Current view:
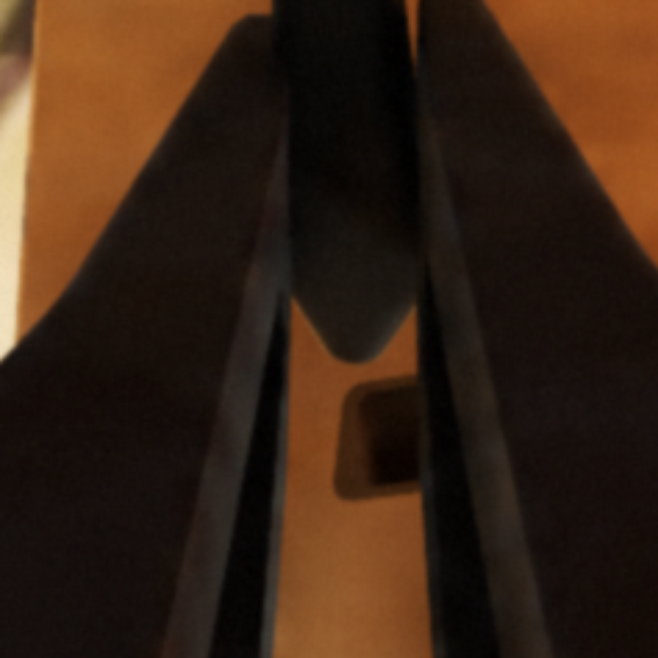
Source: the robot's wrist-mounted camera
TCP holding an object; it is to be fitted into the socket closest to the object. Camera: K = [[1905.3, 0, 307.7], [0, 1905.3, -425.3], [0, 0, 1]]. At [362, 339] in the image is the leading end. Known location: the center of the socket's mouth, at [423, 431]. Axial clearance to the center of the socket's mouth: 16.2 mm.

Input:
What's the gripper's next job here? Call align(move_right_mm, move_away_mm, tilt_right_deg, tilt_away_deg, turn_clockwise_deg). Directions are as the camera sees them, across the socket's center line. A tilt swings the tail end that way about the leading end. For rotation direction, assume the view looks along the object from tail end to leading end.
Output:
align(3.2, 3.8, -3, 1, 0)
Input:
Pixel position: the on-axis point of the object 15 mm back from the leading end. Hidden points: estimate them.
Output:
[355, 181]
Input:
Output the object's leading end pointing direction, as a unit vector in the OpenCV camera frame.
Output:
[0.05, 0.84, 0.54]
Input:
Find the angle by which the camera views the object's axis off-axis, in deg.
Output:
35
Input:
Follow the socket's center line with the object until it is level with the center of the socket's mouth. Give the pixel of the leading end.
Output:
[383, 488]
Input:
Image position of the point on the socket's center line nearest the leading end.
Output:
[405, 282]
